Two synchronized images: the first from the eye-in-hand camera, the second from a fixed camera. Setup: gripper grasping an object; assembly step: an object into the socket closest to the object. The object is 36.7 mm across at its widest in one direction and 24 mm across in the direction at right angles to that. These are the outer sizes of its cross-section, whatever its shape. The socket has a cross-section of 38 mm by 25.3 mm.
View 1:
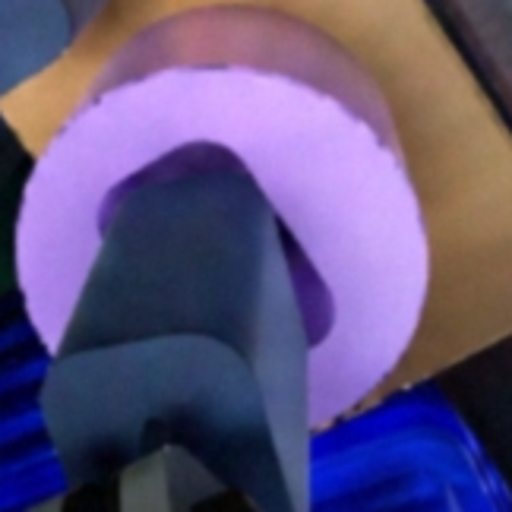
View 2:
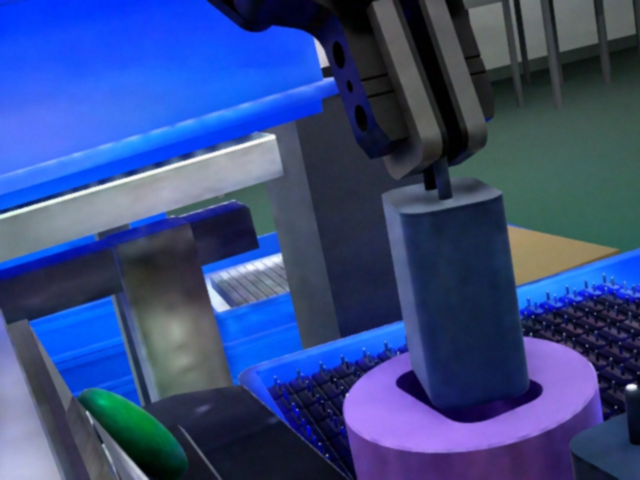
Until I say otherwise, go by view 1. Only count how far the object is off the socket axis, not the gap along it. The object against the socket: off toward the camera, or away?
away
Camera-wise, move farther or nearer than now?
Nearer
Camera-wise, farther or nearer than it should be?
Farther
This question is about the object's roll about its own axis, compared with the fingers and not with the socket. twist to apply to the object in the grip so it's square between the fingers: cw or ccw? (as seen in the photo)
ccw
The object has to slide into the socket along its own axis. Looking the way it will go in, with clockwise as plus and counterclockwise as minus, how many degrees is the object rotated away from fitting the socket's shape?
+18.5°
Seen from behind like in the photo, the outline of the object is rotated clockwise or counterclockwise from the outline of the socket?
clockwise
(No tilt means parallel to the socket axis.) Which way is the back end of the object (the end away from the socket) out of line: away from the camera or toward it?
Away from the camera
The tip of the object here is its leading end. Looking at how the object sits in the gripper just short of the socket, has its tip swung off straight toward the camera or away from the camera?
Its tip has swung 1.9° toward the camera.
